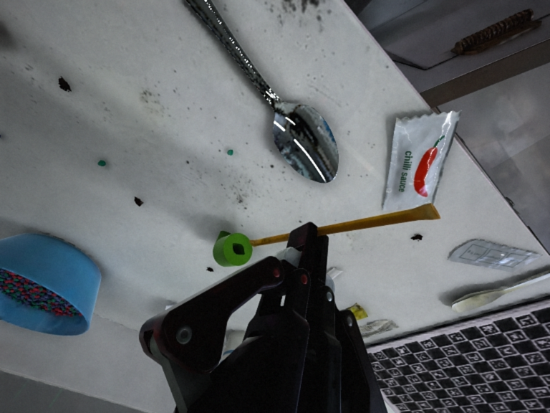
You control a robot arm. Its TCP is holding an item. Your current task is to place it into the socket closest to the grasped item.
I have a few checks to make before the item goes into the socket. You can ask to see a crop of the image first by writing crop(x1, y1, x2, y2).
crop(200, 190, 300, 290)
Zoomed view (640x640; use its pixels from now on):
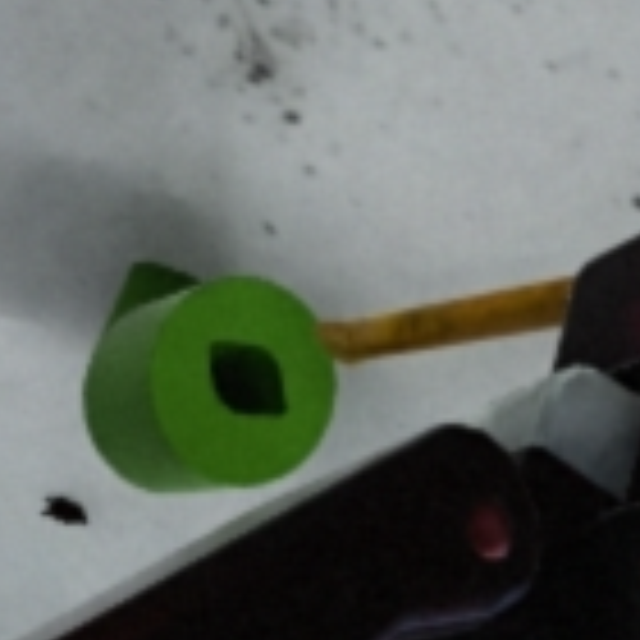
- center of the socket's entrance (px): [247, 379]
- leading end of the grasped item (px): [334, 344]
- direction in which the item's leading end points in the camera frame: [-0.57, 0.22, 0.80]
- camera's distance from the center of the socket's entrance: 23.8 cm
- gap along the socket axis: 14.1 mm
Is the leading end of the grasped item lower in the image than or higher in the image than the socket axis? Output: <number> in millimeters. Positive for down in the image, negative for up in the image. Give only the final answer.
-2.2
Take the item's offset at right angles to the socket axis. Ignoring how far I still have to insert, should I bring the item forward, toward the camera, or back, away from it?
I should bring it forward.
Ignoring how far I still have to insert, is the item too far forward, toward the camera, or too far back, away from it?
It's too far back.
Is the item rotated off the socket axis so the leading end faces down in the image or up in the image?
up
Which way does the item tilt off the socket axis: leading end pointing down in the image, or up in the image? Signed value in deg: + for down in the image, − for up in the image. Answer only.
-2
